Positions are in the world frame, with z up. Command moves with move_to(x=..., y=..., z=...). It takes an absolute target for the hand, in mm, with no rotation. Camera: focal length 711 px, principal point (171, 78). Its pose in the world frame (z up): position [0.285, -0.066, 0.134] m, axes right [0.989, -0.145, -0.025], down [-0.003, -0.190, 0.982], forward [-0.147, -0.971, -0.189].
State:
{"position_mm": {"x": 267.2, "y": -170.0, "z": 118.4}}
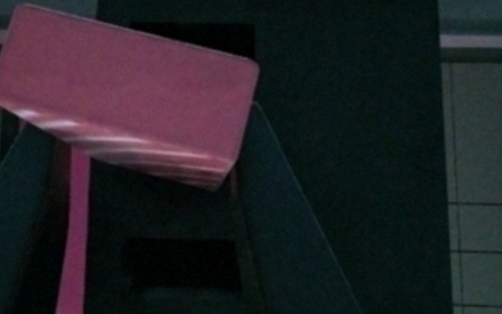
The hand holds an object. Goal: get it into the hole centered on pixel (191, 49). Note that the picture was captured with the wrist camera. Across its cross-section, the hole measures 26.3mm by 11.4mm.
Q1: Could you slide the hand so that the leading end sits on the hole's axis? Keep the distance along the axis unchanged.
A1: move_to(x=272.4, y=-170.5, z=97.0)
